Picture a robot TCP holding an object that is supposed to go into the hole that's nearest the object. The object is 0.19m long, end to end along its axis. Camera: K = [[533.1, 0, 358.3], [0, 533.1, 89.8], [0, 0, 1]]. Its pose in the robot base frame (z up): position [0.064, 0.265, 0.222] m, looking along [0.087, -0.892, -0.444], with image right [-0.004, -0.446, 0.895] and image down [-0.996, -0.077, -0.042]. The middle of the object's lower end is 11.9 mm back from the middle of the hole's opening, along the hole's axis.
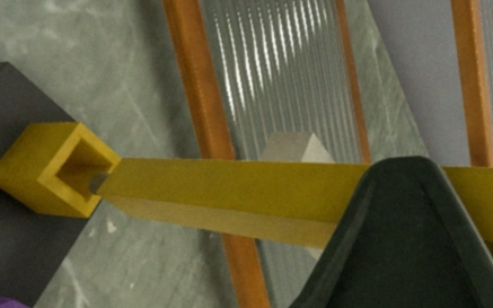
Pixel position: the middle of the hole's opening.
(84, 170)
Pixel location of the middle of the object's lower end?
(96, 183)
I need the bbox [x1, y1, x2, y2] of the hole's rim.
[54, 138, 111, 201]
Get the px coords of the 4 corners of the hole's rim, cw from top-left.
(81, 138), (111, 164), (87, 201), (54, 176)
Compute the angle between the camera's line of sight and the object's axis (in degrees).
24 degrees
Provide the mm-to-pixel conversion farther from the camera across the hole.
2.4
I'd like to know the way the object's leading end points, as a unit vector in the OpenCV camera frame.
[-0.76, 0.07, 0.65]
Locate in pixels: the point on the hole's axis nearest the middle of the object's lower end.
(106, 170)
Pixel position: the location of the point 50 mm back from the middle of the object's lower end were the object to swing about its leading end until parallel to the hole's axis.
(203, 189)
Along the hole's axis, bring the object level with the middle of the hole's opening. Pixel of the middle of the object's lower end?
(74, 182)
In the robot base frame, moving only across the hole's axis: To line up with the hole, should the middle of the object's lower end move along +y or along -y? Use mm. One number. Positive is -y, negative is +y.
+4.0
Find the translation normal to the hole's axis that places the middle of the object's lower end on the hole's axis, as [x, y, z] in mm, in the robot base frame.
[4.3, -4.0, 0.0]
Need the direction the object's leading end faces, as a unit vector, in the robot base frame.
[-0.01, -0.24, -0.97]
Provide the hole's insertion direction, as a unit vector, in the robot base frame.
[0.00, 0.00, -1.00]
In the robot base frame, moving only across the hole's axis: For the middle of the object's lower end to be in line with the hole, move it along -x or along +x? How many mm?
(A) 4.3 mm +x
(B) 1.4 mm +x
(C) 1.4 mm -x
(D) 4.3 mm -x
A
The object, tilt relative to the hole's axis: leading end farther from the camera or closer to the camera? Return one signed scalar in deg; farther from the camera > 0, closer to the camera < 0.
+14
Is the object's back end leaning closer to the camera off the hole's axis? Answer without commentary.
Yes
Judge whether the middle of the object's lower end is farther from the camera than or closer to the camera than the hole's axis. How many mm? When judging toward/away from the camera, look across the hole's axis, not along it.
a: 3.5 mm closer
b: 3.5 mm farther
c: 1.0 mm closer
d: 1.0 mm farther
a
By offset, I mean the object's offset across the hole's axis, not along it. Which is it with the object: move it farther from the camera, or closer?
Move it farther from the camera, 3.5 mm.
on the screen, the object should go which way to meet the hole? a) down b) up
b
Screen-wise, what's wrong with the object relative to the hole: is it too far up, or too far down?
It's too far down on the screen.
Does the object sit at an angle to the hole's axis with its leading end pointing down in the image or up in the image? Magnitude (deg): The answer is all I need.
Up, 1 degree
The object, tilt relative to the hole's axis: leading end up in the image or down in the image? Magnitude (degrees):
Up, 1 degree
